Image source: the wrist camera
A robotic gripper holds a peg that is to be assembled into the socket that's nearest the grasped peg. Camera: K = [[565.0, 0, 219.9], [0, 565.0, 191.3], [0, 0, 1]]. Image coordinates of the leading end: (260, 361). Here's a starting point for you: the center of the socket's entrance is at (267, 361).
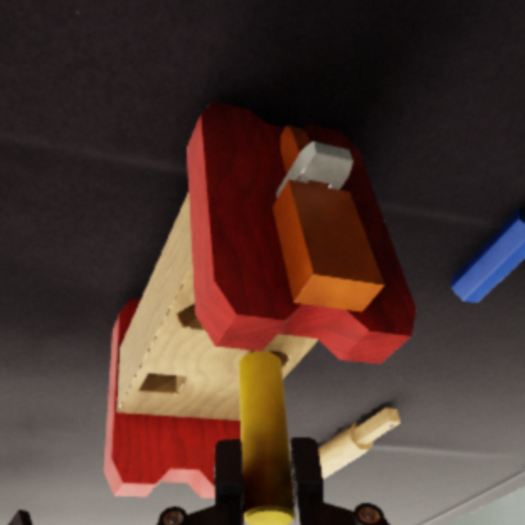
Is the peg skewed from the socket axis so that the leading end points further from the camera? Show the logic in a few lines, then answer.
If it were straight, the peg would be seen about 64° from end-on
It's seen about 57° from end-on
Its back end leans 64 - 57 = 7° nearer to the camera, so its leading end points further from the camera
Final answer: Yes
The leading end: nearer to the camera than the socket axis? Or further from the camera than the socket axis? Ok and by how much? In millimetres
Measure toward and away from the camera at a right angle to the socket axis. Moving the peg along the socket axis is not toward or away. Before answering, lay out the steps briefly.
Leading end at (260, 361), socket at (267, 361)
Gap along the axis ≈ 1.5 mm
Pushed straight in, it lands at (259, 357)
Its miss has a component of 5.2 px nearer to the camera
Scale that way ≈ 1.25 px/mm
Offset = 5.2 / 1.25 = 4.2 mm
Final answer: Nearer, 4.2 mm
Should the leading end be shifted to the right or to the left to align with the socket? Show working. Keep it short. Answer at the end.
Leading end at (260, 361), socket at (267, 361)
Gap along the axis ≈ 1.5 mm
Pushed straight in, it lands at (259, 357)
Its miss has a component of 7.8 px to the left
Scale that way ≈ 2.68 px/mm
Offset = 7.8 / 2.68 = 2.9 mm
Final answer: Right
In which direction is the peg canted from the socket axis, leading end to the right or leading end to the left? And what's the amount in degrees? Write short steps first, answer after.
Leading end at (260, 361)
50 mm back along its center line: (268, 505)
If it were straight, that would be at (279, 511)
The difference has a component of 10.3 px to the left
At about 3.28 px/mm, that's 10.3 / 3.28 = 3.1 mm
Its back end leans asin(3.1 / 50) = 4° that way, so its leading end points to the right
Final answer: Right, 4 degrees
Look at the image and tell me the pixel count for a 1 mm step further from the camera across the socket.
1.2
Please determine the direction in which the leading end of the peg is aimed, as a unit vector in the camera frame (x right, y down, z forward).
[0.00, -0.64, 0.77]
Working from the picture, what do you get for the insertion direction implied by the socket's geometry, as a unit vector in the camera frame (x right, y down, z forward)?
[-0.07, -0.72, 0.69]
